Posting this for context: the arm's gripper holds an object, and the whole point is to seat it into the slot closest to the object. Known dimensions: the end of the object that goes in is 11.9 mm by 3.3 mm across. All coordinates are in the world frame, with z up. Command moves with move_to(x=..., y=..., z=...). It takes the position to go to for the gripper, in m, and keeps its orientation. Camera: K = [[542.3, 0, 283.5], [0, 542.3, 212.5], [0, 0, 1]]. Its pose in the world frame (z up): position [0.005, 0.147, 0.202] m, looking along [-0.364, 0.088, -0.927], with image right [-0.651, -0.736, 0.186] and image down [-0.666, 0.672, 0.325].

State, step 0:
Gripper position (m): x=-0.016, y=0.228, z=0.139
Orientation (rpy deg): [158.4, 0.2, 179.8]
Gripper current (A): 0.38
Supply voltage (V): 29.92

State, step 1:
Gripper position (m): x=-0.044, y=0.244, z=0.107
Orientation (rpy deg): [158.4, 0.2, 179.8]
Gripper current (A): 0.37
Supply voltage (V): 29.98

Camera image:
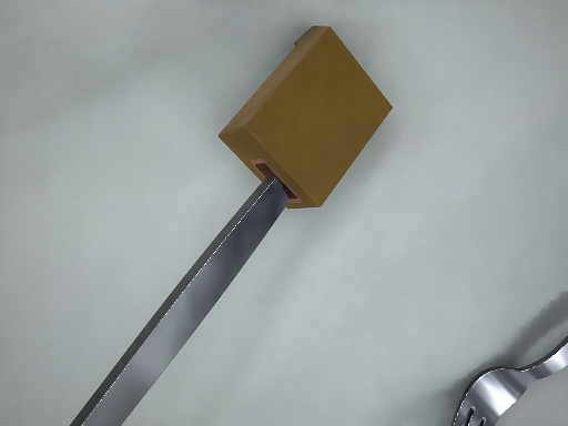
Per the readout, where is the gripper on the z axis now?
0.107 m
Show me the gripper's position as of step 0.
x=-0.016, y=0.228, z=0.139
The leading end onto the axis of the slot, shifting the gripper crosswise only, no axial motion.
move_to(x=-0.046, y=0.249, z=0.098)
